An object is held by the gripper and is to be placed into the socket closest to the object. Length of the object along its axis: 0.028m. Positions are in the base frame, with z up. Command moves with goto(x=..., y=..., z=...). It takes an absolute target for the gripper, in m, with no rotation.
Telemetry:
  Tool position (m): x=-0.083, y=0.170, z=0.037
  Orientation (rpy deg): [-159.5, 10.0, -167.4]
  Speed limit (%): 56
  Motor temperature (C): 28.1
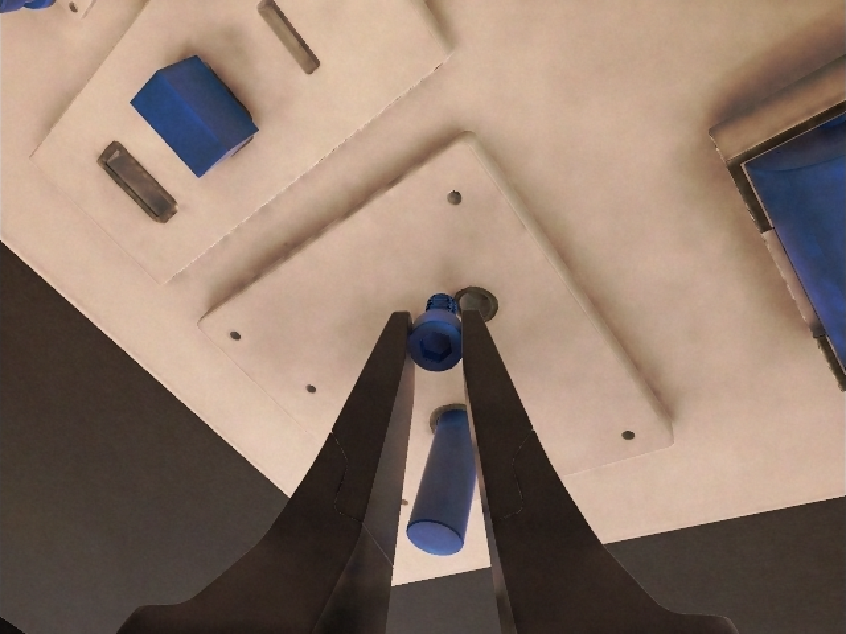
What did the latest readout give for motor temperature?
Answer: 28.1 C
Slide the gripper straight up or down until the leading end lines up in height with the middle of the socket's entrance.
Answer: goto(x=-0.083, y=0.170, z=0.033)
